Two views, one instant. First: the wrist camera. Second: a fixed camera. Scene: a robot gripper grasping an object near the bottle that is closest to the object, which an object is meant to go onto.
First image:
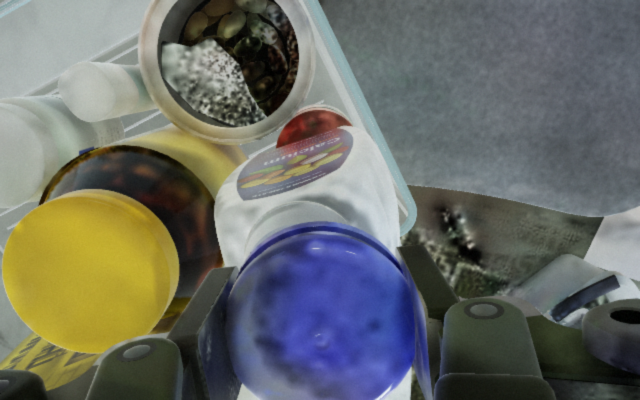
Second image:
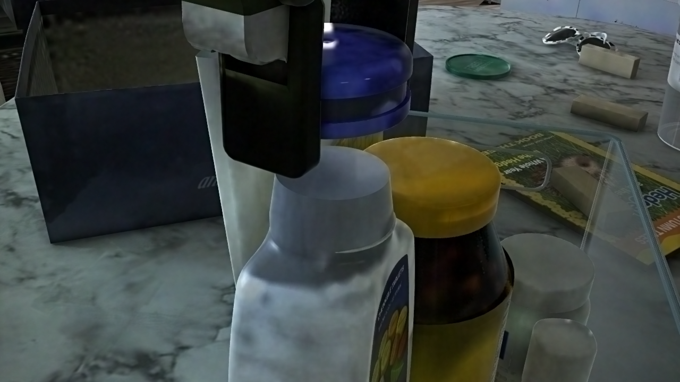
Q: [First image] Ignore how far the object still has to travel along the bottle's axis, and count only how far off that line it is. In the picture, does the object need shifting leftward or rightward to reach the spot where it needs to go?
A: It needs shifting leftward.
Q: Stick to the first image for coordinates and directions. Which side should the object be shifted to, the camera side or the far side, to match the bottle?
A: The far side, 2.1 mm.
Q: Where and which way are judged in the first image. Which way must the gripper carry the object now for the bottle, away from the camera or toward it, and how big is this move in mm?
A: Away from the camera, 2.1 mm.
